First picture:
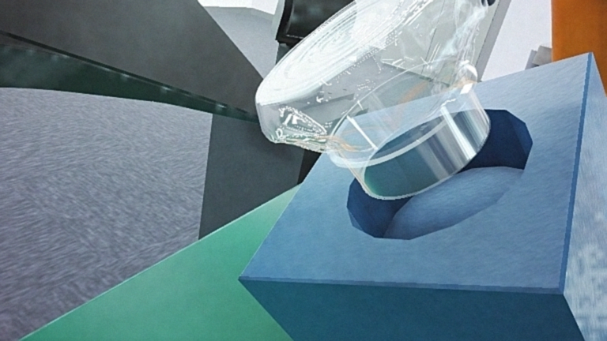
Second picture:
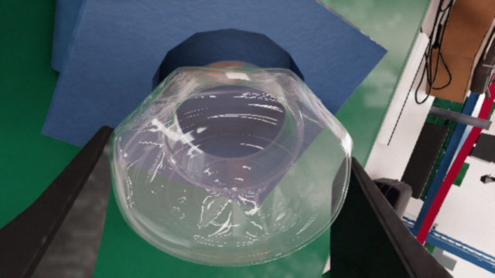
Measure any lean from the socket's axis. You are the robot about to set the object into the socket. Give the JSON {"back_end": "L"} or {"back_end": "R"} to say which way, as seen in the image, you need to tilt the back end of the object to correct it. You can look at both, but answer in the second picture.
{"back_end": "R"}
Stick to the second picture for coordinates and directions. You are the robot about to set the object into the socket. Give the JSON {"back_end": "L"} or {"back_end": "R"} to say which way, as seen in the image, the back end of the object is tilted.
{"back_end": "L"}
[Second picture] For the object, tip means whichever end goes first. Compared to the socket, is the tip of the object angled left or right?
Right.
